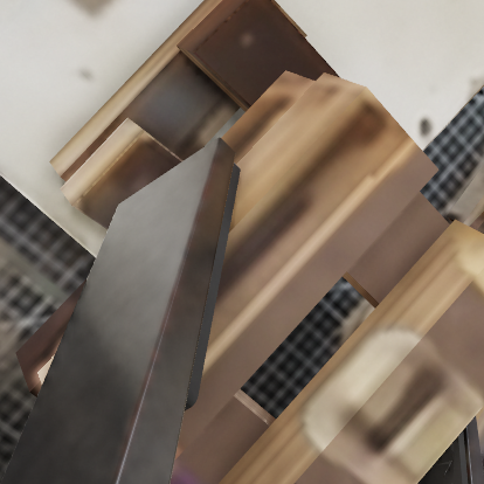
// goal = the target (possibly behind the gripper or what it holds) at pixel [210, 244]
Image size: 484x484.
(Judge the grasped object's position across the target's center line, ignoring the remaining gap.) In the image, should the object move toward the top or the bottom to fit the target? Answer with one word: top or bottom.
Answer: top

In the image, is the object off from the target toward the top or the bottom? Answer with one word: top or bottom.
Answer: bottom
